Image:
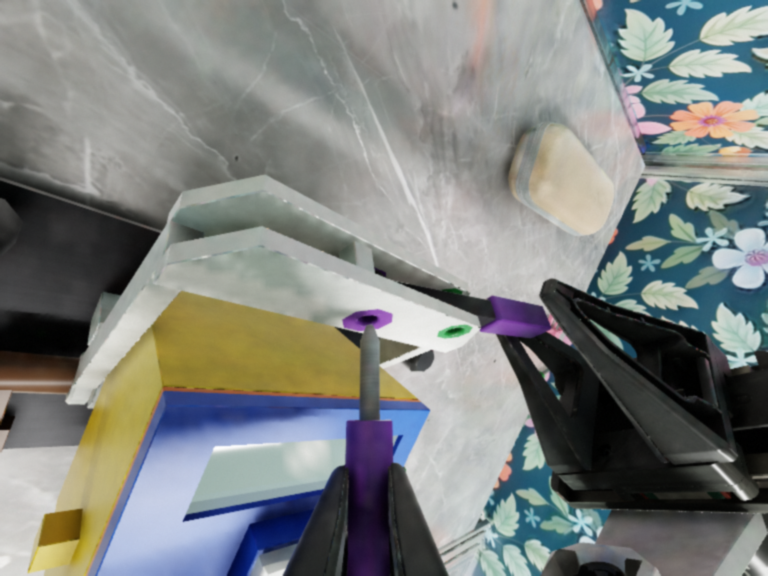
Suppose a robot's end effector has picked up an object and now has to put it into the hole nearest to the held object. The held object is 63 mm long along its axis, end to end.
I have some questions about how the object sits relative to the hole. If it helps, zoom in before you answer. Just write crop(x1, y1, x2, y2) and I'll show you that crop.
crop(300, 250, 480, 430)
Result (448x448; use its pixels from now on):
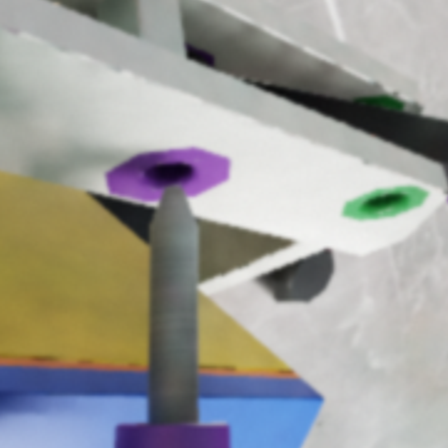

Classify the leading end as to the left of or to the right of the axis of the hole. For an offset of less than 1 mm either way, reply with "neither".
neither

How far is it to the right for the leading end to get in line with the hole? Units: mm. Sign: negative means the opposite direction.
-0.5
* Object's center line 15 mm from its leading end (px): (173, 307)
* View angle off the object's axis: 76°
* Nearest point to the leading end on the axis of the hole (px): (172, 203)

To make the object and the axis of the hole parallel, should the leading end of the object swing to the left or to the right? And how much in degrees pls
7° left
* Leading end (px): (174, 187)

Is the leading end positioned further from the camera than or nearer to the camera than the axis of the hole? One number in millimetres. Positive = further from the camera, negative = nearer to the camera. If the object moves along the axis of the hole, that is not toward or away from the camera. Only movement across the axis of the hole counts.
-5.6

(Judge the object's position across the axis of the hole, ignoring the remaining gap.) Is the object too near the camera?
Yes

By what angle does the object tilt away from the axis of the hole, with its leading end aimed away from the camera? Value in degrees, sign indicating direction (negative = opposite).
-8

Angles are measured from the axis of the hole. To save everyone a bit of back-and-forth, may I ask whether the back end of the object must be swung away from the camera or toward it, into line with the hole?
Toward
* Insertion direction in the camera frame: [-0.14, -0.87, 0.48]
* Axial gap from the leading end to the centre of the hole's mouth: 4.1 mm
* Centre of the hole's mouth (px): (169, 176)
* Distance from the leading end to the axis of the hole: 5.6 mm
